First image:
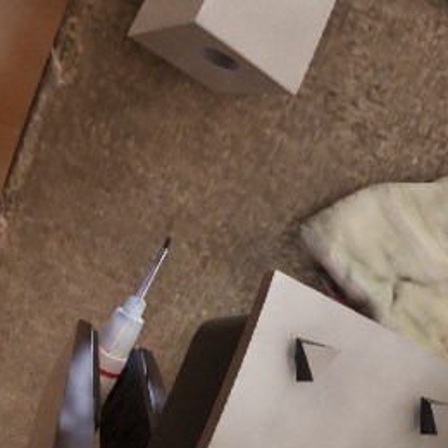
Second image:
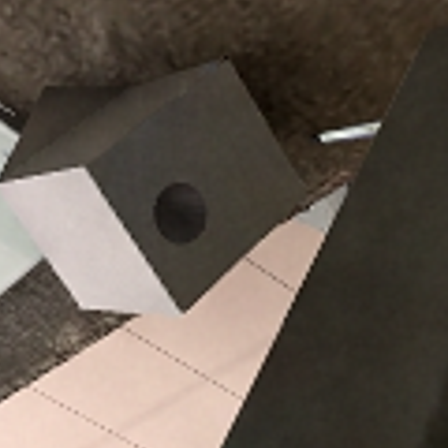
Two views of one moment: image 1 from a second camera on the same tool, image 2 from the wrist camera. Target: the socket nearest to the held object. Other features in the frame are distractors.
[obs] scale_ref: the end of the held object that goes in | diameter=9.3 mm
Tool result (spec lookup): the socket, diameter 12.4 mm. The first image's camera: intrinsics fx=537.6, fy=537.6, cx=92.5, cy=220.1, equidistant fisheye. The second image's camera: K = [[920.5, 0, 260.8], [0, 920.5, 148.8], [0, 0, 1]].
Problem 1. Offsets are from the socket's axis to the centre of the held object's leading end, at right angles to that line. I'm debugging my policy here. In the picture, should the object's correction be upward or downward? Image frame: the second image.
Downward
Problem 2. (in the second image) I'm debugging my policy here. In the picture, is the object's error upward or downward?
Upward
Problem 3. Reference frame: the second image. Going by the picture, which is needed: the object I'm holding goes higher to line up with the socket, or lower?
lower
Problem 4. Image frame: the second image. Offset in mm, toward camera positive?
5 mm
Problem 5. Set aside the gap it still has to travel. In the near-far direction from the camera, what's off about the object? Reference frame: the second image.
It's too near the camera.
